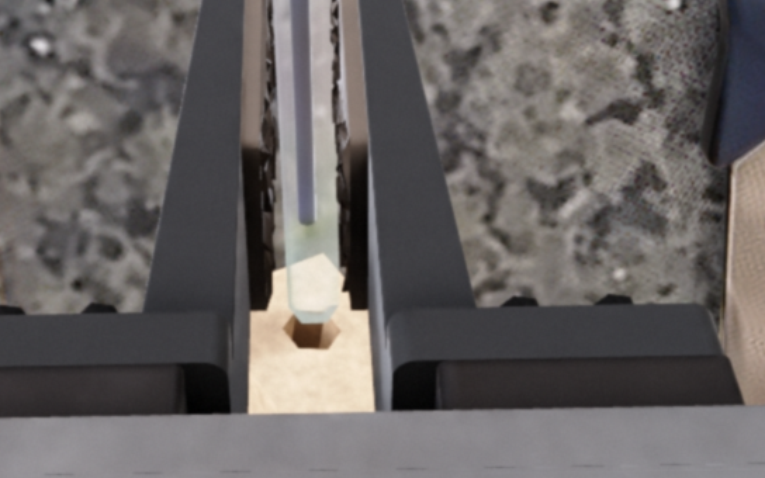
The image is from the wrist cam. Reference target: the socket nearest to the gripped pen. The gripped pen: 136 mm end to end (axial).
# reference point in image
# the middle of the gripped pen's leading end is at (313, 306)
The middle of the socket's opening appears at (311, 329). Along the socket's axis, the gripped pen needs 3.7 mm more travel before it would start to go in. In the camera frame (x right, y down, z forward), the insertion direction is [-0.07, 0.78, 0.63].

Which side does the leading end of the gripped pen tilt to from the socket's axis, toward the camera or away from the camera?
away
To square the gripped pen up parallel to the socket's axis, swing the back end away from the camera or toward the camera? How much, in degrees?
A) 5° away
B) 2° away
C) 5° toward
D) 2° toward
A
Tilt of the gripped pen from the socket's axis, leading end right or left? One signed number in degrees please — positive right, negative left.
7
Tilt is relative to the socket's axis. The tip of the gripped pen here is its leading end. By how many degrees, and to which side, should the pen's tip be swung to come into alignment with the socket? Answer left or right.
7 degrees, left
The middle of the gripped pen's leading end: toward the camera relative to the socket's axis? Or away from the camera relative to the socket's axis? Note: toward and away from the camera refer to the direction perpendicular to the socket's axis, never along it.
away
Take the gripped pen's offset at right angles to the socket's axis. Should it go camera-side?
Yes.
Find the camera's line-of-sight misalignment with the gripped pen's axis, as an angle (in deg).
40°
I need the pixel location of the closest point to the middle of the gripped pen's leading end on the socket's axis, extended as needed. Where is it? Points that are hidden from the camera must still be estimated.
(314, 313)
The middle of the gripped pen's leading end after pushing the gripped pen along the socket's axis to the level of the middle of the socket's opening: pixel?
(311, 322)
